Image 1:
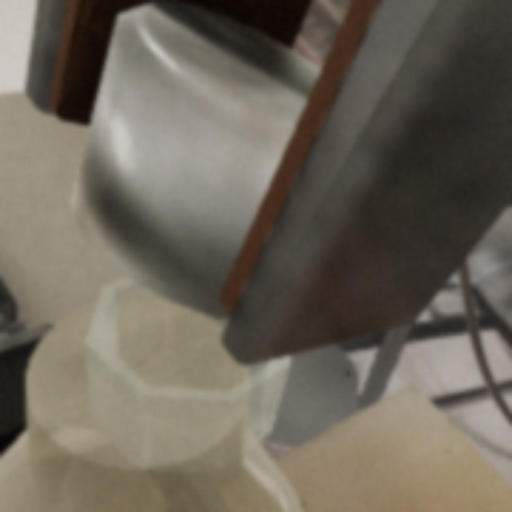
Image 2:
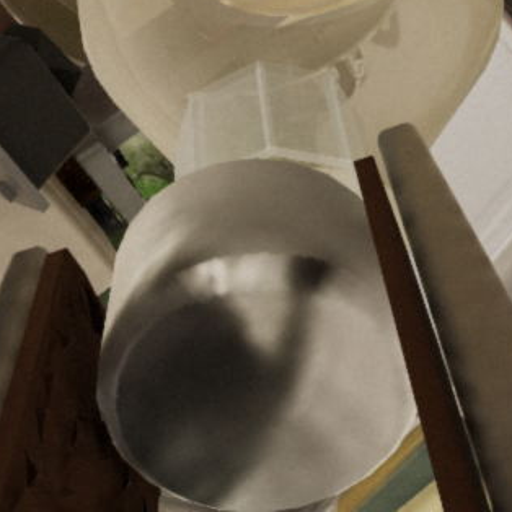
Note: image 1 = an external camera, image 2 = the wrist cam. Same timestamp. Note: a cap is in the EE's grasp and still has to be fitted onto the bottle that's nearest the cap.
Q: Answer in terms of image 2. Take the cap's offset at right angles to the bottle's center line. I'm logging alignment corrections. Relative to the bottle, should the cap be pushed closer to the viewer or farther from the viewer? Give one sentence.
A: It should be pushed farther from the viewer.

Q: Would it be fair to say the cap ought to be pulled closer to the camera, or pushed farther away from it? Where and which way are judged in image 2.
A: pushed

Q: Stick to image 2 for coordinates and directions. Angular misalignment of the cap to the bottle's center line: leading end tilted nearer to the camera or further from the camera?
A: Further

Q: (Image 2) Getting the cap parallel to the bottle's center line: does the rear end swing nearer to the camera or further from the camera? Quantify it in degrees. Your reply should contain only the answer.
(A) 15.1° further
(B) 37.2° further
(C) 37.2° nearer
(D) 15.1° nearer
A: A
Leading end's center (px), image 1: (219, 236)
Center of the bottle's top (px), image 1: (198, 323)
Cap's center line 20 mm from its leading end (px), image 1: (287, 80)
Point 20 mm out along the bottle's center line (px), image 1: (209, 188)
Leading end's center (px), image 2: (254, 282)
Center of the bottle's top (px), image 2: (280, 226)
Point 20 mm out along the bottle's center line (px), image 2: (296, 363)
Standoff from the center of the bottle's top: 11 mm
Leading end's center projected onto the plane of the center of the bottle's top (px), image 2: (248, 212)
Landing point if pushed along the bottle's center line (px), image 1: (212, 301)
